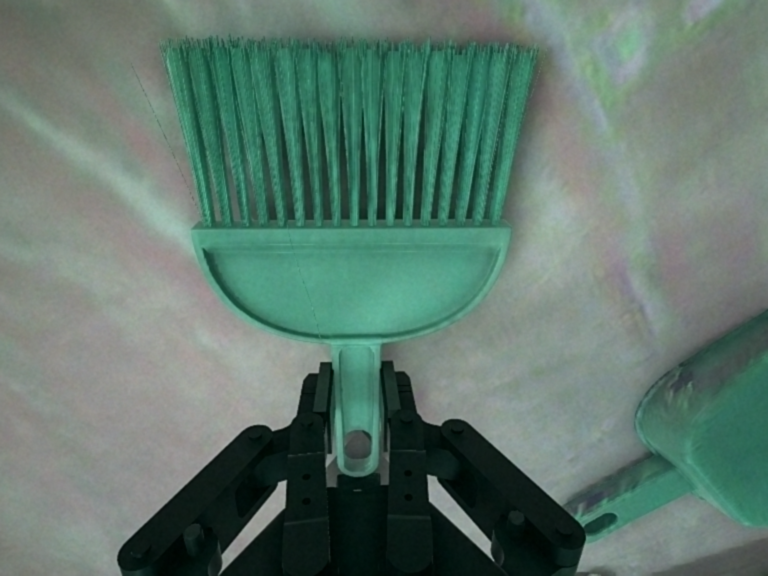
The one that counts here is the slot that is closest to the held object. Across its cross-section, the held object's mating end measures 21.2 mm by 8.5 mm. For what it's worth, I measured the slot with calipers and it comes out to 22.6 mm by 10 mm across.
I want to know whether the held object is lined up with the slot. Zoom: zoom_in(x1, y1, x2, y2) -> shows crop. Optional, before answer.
zoom_in(260, 350, 450, 540)
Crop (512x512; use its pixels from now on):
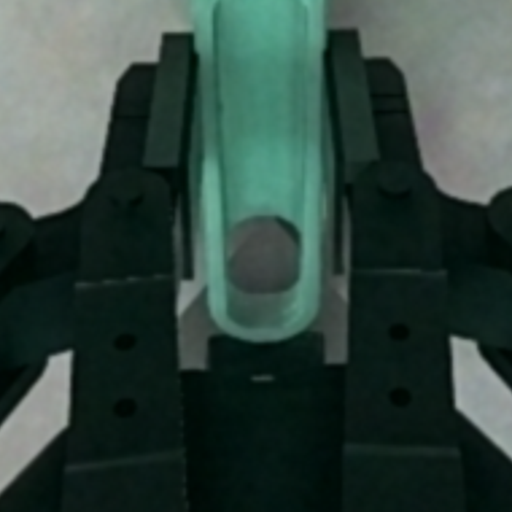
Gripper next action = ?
Shift the held object 5.1 mm closer to the camera. Then guide it straight in.
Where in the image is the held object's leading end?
(265, 325)
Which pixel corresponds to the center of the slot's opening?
(265, 354)
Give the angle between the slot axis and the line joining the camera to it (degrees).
40
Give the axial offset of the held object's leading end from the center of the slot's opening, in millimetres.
1.8
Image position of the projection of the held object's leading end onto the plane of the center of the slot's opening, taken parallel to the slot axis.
(265, 332)
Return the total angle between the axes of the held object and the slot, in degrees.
2
